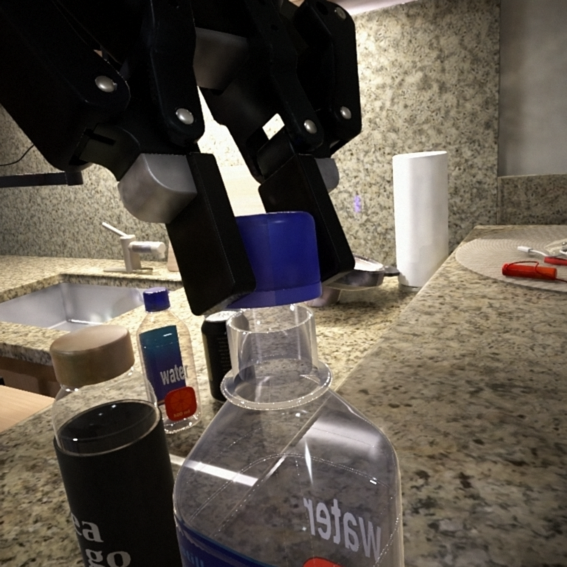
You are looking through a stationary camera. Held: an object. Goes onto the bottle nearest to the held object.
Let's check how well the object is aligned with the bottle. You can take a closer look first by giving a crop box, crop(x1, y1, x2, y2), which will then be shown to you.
crop(140, 160, 360, 380)
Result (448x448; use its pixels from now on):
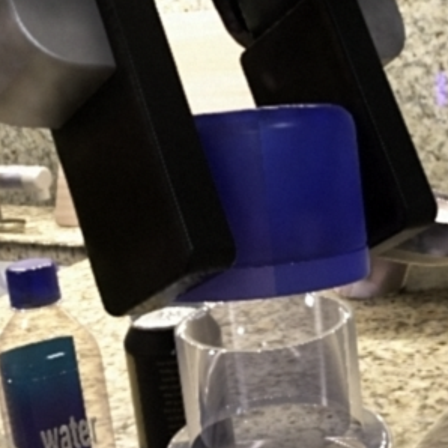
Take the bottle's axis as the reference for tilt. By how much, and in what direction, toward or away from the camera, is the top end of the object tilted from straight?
10° away from the camera
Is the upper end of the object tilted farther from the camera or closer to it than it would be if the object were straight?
farther
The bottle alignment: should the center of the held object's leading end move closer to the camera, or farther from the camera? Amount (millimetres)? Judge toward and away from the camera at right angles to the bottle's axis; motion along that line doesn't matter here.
0 mm
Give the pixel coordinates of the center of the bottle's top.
(264, 320)
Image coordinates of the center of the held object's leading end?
(259, 283)
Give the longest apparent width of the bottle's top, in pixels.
182 px
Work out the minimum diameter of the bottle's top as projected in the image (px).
61 px
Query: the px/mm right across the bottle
7.2
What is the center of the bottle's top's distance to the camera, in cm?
14.4 cm
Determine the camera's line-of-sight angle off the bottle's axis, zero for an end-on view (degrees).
71°
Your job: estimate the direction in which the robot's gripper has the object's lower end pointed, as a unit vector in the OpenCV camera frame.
[0.09, 0.99, 0.10]
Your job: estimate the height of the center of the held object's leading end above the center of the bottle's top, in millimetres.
5 mm
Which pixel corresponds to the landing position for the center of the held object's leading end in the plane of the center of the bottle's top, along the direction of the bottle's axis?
(263, 321)
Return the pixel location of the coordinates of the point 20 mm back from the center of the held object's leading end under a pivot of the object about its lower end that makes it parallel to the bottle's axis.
(243, 140)
